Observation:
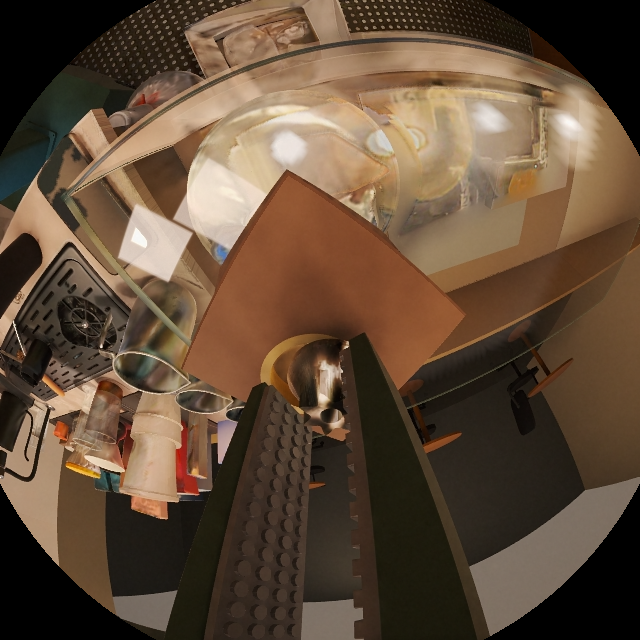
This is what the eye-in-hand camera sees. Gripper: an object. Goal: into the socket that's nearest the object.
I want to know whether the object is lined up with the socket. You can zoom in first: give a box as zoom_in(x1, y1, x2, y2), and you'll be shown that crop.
zoom_in(240, 270, 420, 450)
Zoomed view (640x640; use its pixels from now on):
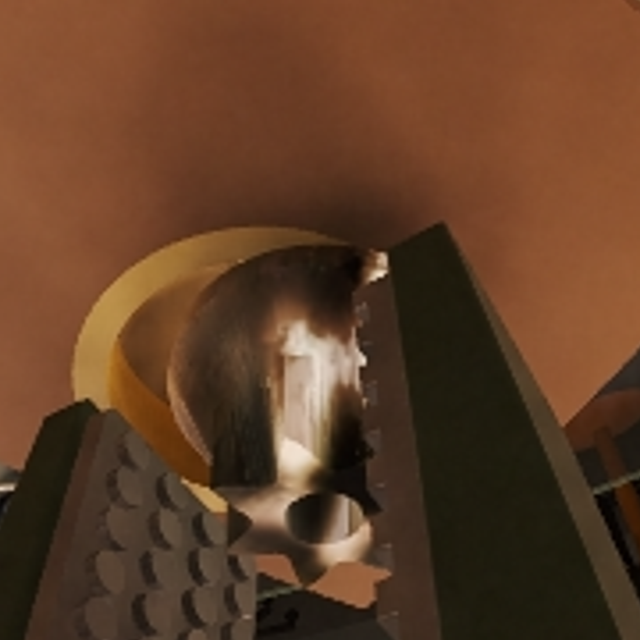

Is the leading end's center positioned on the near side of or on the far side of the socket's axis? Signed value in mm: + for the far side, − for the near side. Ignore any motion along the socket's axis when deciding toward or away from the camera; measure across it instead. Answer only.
-4

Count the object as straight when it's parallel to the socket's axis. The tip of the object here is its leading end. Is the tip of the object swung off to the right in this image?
Yes.

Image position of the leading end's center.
(320, 372)

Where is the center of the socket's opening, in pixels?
(257, 388)

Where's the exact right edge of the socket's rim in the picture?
(406, 369)

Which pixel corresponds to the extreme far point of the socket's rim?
(273, 491)

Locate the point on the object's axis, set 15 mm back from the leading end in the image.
(322, 490)

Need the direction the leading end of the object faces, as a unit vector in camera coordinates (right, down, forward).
[0.02, -0.43, 0.90]

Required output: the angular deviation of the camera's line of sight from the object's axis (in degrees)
38°

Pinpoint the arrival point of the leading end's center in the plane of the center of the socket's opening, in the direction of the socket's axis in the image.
(315, 345)

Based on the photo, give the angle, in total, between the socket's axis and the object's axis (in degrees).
5°
